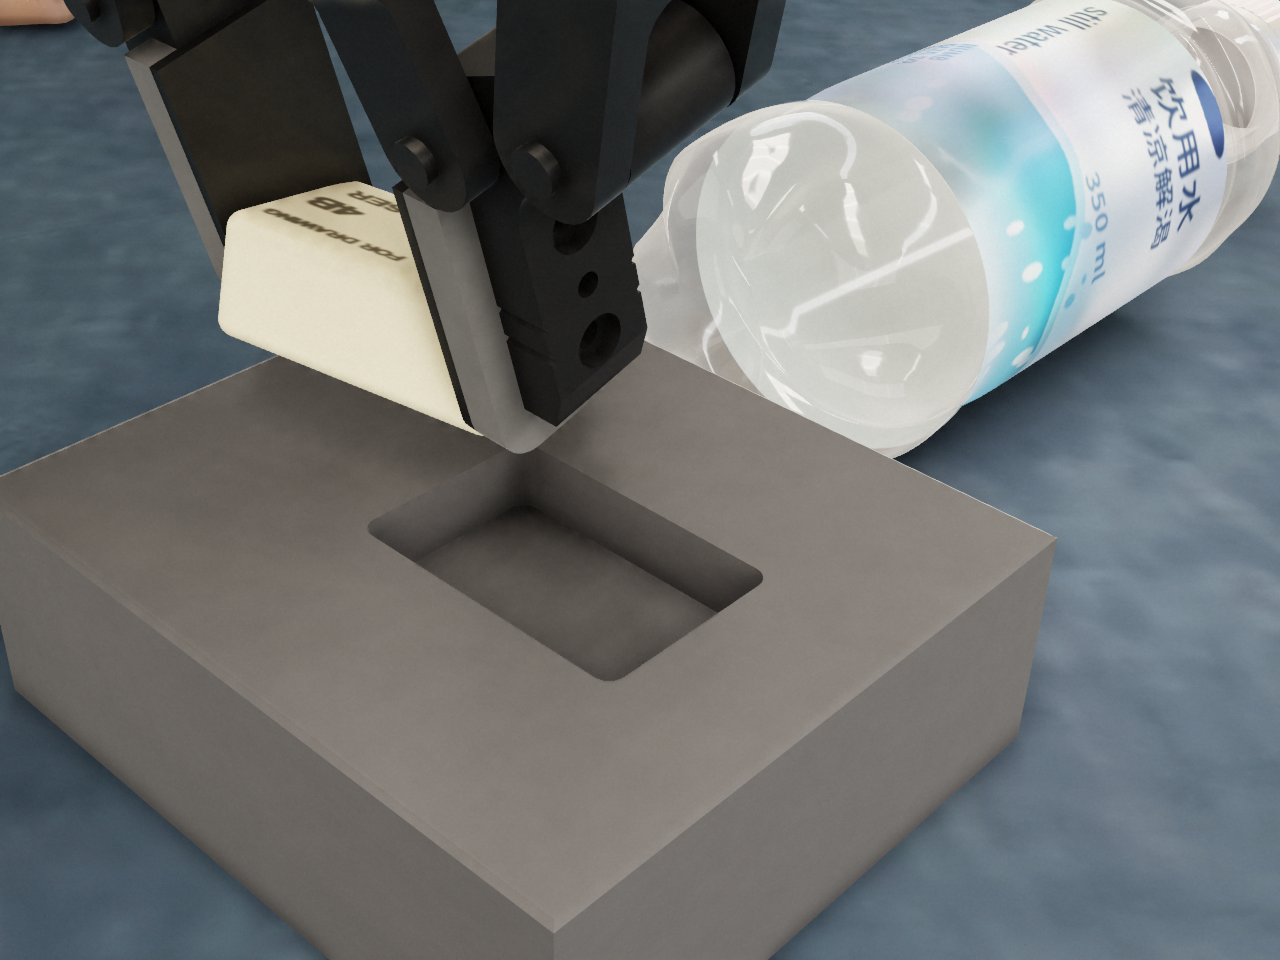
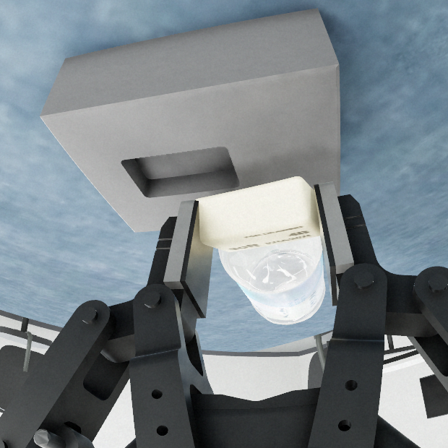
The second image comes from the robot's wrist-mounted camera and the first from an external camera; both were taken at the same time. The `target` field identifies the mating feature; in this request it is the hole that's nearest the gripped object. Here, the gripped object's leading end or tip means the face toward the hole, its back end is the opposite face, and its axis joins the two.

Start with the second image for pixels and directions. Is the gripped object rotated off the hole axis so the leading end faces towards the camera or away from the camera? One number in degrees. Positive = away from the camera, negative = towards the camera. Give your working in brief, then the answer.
If it were straight, the gripped object would be seen about 59° from end-on
It's seen about 71° from end-on
Its back end leans 71 - 59 = 12° away from the camera, so its leading end points towards the camera
=> -12
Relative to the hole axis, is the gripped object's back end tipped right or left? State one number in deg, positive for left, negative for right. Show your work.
Leading end at (258,197)
10 mm back along its center line: (260,223)
If it were straight, that would be at (260,221)
The difference has a component of 1.0 px right
At about 2.9 px/mm, that's 1.0 / 2.9 = 0.3 mm
Its back end leans asin(0.3 / 10) = 2° that way, so its leading end points left
=> -2
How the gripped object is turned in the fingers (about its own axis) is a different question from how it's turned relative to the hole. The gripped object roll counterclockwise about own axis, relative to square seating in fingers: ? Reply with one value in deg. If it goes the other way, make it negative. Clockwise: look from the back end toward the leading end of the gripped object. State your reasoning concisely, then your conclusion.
Across its leading end, its midline runs from (209,207) to (311,184)
Square in the fingers, that would run from (204,203) to (313,188)
So it's rolled about 14° counterclockwise
=> +14
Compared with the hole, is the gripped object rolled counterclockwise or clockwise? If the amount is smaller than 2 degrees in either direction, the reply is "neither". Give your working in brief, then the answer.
Across its leading end, its midline runs from (209,207) to (311,184)
Matched to the hole, that would run from (204,203) to (313,189)
So it's rolled about 14° counterclockwise
=> counterclockwise
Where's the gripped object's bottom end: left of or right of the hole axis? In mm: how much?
right, 28.2 mm
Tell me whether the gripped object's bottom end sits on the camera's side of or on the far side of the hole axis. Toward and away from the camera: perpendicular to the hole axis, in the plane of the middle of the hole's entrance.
camera's side
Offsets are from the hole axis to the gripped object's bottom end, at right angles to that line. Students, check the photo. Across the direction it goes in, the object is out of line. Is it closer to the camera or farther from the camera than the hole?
Closer
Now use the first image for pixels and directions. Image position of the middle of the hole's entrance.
(562,551)
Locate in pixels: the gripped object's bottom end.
(405,360)
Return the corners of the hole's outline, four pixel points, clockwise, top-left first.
(359,527), (523,440), (771,576), (609,686)
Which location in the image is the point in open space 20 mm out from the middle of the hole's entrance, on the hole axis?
(563,408)
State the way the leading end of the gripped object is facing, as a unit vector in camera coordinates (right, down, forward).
[-0.19, 0.89, 0.42]
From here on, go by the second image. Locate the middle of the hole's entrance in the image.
(181,174)
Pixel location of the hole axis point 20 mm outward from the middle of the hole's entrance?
(179,220)
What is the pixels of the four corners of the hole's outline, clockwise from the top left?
(118,160), (226,145), (241,186), (145,198)
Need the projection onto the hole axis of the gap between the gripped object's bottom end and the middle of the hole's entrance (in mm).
13.7 mm
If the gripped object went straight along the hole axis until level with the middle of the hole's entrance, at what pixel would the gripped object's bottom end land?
(255,166)
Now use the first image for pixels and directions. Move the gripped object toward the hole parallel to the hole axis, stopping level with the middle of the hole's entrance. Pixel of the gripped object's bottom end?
(410,453)
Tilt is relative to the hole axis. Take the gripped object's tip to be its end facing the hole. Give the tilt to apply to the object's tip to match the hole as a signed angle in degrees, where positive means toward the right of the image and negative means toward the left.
+10°
